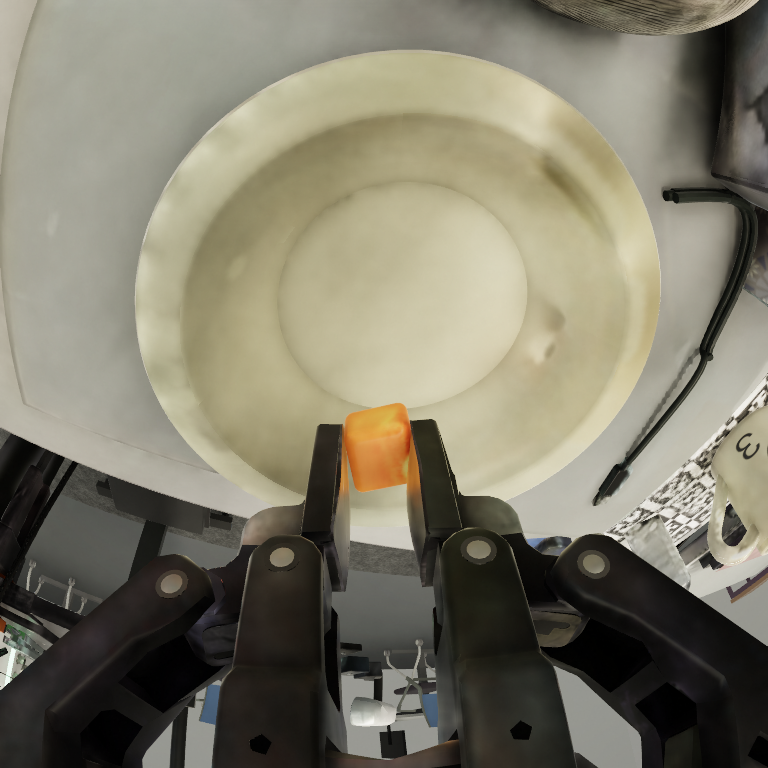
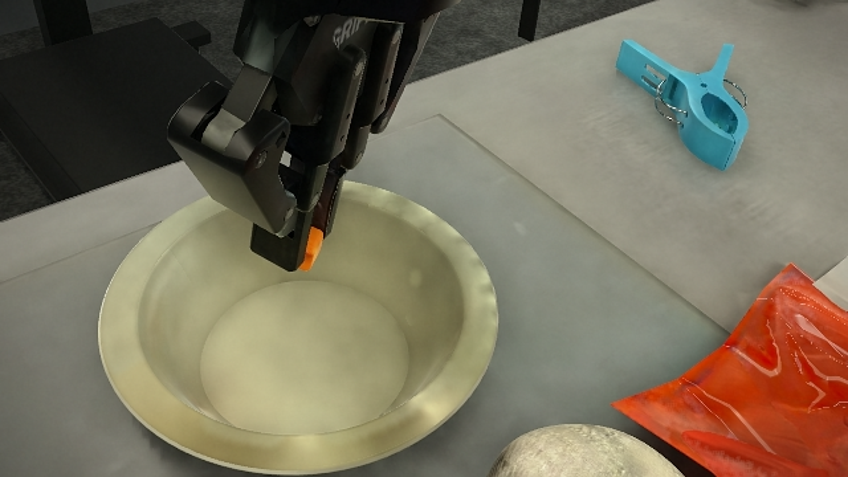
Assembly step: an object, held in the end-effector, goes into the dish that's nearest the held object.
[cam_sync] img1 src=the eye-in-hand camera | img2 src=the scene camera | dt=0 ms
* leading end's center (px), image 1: (379, 434)
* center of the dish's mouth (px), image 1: (421, 373)
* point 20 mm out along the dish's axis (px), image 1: (434, 424)
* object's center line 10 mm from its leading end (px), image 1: (381, 459)
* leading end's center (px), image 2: (292, 253)
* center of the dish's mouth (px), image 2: (303, 298)
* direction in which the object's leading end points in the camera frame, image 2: [-0.16, 0.72, 0.68]
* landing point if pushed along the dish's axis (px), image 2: (293, 268)
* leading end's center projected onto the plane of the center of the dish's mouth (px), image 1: (377, 412)
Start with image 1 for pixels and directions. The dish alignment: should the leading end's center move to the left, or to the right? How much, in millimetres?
right, 14 mm
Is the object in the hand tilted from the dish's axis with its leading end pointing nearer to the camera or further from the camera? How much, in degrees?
further, 5°
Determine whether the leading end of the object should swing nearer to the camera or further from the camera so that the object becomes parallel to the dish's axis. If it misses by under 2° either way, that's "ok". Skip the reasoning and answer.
nearer
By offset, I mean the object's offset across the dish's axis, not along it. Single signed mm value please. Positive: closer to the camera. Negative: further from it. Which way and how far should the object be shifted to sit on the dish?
11
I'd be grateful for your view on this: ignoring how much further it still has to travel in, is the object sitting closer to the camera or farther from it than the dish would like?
farther
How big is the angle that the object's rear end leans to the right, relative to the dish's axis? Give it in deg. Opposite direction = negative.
-1
